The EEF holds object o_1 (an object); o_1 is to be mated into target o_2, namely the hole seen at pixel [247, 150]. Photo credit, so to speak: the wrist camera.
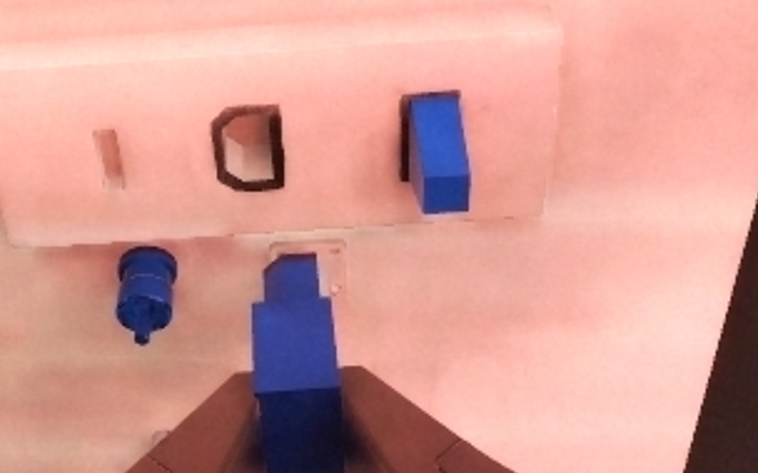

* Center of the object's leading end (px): (292, 292)
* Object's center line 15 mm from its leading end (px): (298, 367)
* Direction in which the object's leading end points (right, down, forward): [0.00, -0.54, 0.84]
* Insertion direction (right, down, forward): [0.00, -0.56, 0.83]
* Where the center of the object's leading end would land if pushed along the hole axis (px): (280, 114)
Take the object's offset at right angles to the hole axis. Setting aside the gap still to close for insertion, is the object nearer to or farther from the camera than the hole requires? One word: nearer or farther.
nearer
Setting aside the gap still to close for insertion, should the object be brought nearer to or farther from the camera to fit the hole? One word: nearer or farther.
farther
